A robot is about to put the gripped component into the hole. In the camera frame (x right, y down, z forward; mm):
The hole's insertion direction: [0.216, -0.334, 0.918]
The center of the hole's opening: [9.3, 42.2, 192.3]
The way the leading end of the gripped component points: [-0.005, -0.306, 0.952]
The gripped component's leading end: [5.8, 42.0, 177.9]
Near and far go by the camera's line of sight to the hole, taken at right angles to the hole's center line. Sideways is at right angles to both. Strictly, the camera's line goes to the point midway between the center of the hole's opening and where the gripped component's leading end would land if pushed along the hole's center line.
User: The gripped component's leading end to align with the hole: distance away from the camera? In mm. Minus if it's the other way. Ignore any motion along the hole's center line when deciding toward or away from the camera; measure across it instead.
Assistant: 4.8

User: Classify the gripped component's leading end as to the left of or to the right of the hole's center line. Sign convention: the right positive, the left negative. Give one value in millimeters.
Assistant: -1.8

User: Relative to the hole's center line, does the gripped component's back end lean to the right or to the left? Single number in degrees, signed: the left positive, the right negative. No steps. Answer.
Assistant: -12

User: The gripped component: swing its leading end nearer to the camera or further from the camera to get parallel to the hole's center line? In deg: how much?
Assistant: nearer, 5°
